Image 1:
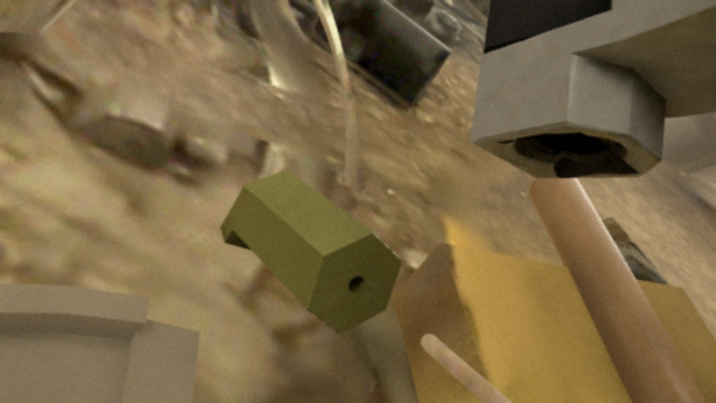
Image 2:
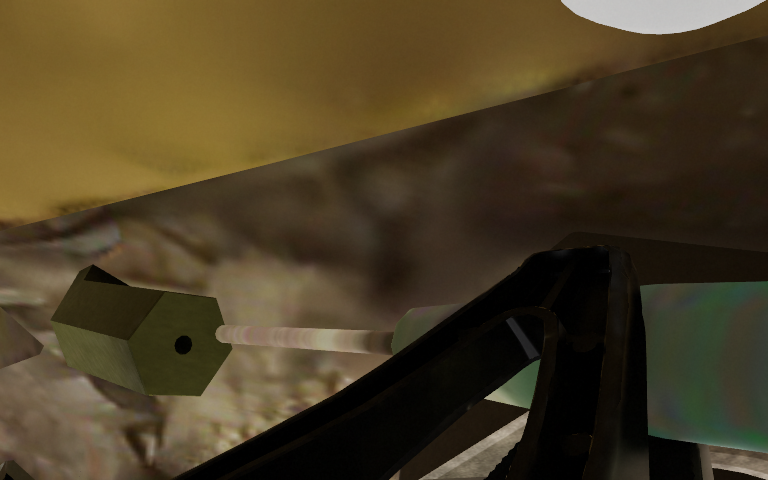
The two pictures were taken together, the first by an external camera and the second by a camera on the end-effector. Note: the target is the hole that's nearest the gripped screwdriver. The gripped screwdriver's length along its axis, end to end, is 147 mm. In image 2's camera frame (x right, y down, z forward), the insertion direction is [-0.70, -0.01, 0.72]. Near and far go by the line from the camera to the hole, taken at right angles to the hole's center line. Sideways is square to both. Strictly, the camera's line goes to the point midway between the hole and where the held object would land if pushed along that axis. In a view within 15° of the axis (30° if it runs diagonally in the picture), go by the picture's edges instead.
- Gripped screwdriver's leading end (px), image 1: [423, 337]
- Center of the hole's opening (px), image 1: [356, 284]
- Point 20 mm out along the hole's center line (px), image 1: [401, 324]
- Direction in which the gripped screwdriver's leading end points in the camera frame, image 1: [-0.56, -0.40, 0.73]
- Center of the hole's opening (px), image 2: [183, 345]
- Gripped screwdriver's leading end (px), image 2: [220, 333]
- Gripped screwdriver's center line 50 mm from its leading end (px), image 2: [369, 342]
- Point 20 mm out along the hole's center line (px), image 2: [226, 355]
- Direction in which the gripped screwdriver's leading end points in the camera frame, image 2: [-0.68, 0.07, 0.73]
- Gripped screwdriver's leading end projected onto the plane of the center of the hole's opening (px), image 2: [172, 323]
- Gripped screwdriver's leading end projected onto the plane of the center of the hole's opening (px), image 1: [372, 292]
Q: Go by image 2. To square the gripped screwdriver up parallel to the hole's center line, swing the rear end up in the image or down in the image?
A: Down
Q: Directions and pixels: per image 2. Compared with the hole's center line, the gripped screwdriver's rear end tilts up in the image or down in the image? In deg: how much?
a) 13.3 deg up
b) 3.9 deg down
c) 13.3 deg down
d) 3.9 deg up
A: d
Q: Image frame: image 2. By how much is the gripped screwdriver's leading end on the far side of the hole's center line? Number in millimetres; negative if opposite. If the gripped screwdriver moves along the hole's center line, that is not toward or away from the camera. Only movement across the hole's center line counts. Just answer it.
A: -4.5
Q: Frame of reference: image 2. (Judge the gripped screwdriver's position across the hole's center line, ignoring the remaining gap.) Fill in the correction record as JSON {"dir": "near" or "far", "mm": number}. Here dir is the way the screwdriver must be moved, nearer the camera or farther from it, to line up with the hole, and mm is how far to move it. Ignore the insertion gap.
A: {"dir": "far", "mm": 4.5}
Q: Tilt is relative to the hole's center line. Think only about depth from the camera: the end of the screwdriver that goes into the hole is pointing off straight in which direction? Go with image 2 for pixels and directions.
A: Away from the camera
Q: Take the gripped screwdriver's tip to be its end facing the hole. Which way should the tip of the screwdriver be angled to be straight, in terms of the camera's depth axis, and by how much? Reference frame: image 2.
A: Toward the camera, 2.4°
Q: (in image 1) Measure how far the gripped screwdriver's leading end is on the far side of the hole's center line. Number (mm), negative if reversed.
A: 6.2
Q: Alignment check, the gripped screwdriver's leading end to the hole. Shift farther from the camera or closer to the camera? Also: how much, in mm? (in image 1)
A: Closer, 6.2 mm
